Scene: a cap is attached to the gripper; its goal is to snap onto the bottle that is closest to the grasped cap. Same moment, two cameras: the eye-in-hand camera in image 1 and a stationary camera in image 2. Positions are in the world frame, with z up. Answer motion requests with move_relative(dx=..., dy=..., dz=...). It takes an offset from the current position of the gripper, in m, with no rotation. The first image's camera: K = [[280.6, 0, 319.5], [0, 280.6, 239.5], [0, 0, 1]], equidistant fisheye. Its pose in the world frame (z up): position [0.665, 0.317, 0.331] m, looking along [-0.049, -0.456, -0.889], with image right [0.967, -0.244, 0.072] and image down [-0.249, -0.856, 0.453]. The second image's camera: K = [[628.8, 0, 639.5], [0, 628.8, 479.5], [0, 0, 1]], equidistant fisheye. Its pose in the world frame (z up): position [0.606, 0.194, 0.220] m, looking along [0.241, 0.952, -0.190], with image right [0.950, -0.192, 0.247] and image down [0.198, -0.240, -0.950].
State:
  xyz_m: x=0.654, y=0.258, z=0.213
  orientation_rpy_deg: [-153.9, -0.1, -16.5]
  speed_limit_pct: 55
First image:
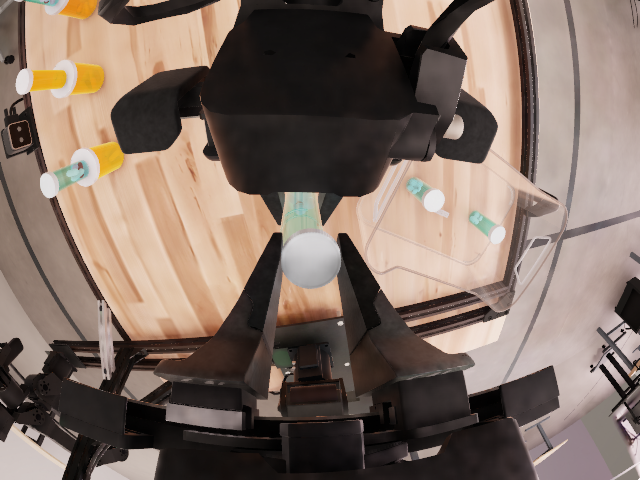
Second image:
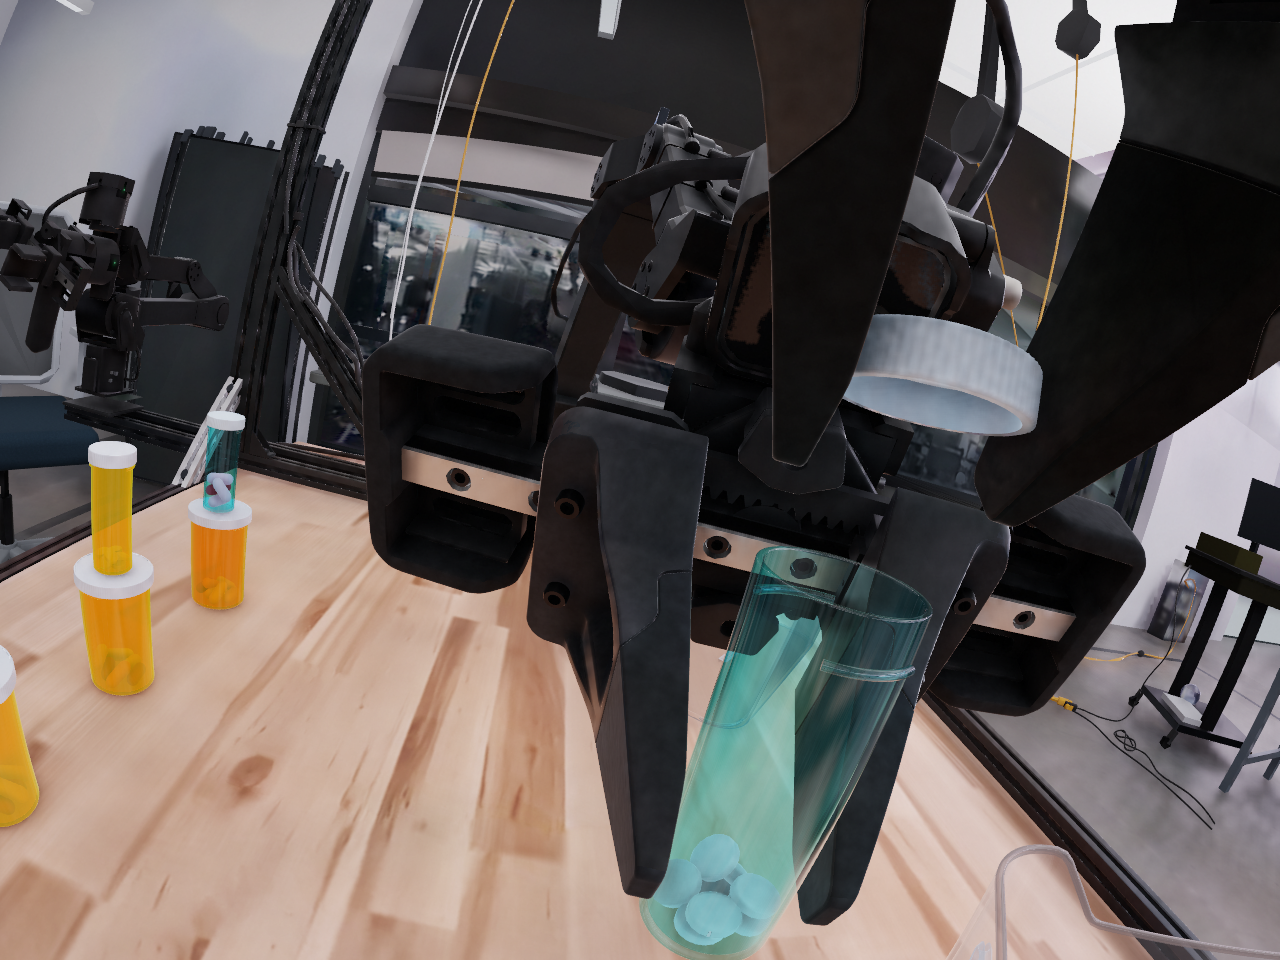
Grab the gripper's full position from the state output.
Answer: x=0.654, y=0.258, z=0.213

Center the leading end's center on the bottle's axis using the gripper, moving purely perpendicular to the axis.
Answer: move_relative(dx=-0.004, dy=0.000, dz=0.000)
